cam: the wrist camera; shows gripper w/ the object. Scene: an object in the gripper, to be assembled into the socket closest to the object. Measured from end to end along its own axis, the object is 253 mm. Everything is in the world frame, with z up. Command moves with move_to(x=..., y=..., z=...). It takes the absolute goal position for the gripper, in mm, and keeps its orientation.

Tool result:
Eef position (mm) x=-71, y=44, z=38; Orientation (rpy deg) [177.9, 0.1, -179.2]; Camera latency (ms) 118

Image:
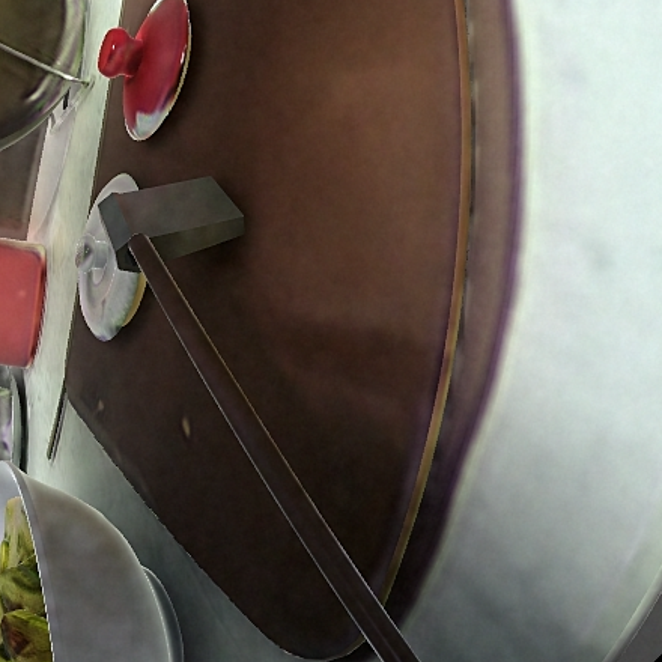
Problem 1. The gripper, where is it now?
x=-71, y=44, z=38

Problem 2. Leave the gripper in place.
move_to(x=-71, y=44, z=38)

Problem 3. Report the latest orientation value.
[177.9, 0.1, -179.2]
